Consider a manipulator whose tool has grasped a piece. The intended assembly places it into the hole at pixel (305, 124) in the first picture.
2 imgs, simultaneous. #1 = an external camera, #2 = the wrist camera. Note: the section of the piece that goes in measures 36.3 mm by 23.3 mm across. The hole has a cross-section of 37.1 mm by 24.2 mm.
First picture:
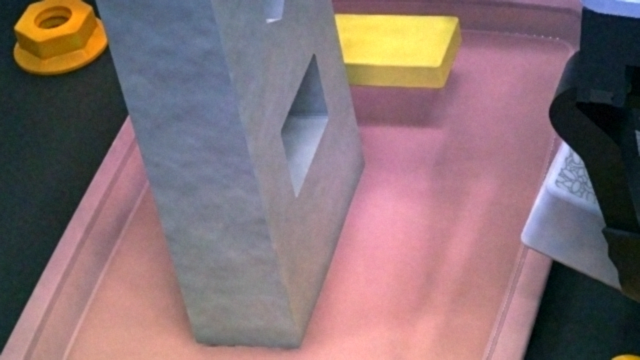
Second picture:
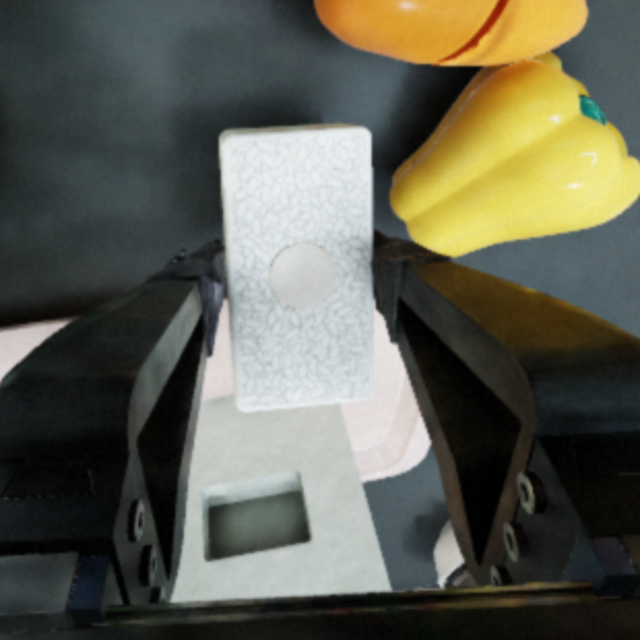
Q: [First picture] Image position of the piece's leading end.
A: (548, 173)
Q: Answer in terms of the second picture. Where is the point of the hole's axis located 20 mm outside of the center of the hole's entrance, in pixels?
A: (249, 486)
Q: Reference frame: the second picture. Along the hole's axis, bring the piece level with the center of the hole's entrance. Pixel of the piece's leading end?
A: (306, 503)
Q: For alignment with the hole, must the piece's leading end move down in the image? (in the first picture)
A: no
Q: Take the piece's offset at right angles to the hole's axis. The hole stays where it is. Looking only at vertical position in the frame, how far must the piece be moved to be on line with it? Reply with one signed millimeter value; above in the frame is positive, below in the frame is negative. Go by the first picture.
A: +11.8 mm
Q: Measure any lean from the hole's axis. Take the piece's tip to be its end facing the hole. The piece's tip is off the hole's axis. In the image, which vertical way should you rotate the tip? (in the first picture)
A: Down
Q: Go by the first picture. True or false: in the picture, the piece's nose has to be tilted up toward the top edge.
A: False
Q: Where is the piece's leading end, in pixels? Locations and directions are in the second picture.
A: (299, 385)
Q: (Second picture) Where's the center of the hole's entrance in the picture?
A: (254, 513)
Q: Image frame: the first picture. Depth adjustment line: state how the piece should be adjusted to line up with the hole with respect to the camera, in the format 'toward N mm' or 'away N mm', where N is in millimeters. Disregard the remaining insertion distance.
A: away 14.7 mm
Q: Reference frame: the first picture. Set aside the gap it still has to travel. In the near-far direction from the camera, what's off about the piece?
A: It's too near the camera.
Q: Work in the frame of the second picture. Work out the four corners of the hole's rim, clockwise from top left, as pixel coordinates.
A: (201, 487), (299, 469), (313, 541), (204, 562)
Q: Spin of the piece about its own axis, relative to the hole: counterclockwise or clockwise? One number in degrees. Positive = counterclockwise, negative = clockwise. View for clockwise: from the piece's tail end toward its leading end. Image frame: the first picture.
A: 0
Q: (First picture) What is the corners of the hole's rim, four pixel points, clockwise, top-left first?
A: (314, 51), (329, 117), (296, 199), (280, 132)
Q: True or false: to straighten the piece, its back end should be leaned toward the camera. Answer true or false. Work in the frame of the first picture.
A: true
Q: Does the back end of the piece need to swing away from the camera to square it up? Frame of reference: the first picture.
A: No
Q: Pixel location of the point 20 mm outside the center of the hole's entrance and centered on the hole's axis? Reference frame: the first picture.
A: (373, 126)
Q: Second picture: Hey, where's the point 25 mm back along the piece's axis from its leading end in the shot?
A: (295, 299)
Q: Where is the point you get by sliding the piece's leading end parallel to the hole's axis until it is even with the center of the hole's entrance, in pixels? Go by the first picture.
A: (288, 166)
